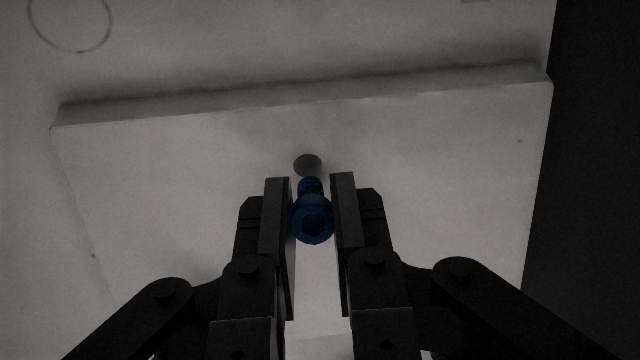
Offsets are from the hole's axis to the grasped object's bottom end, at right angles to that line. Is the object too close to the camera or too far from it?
Too far
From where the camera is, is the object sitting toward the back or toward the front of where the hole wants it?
back
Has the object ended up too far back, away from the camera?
Yes
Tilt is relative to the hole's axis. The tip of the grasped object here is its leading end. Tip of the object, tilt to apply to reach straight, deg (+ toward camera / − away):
16.6°
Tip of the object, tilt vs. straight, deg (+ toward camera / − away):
-16.6°
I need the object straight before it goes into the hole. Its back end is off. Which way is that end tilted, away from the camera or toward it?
Toward the camera.
